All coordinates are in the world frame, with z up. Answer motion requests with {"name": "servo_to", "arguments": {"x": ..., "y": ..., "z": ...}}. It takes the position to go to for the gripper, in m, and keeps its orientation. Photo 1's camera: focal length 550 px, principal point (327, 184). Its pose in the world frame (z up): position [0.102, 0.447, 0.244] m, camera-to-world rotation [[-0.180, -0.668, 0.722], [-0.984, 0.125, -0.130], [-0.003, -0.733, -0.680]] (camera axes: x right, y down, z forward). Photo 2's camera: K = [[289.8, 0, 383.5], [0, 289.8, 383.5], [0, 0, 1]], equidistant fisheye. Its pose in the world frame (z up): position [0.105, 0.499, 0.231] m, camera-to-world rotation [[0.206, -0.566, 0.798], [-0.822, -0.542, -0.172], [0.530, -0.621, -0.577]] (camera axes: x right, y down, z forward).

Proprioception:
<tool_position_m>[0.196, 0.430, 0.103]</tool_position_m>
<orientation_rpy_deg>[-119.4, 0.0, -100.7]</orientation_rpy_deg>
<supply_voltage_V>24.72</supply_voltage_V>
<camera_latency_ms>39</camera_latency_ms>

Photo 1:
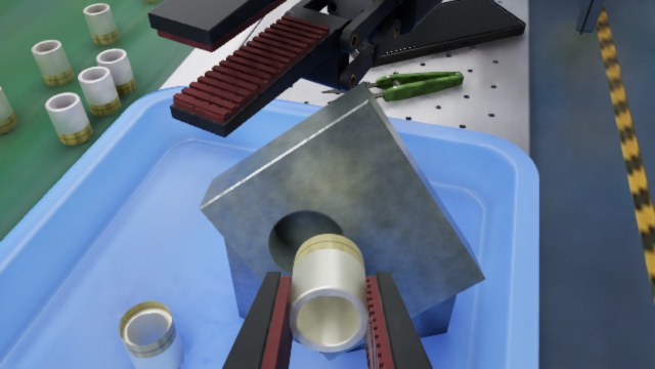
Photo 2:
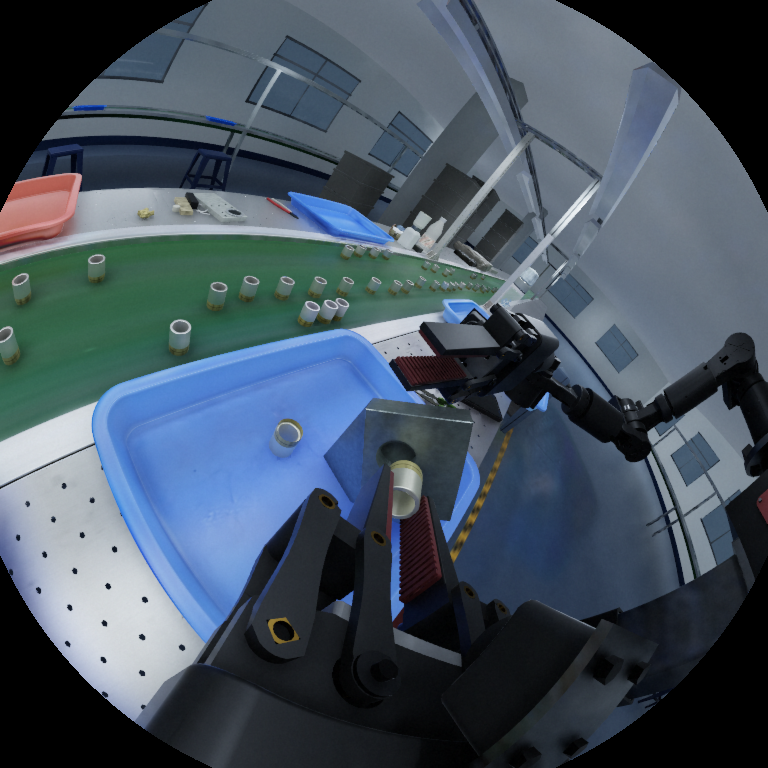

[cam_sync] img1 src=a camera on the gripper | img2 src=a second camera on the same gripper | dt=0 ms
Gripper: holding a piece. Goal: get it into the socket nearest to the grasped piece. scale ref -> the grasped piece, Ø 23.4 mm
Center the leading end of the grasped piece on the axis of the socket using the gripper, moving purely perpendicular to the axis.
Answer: {"name": "servo_to", "arguments": {"x": 0.197, "y": 0.438, "z": 0.101}}
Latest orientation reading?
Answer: [-119.4, 0.0, -100.7]
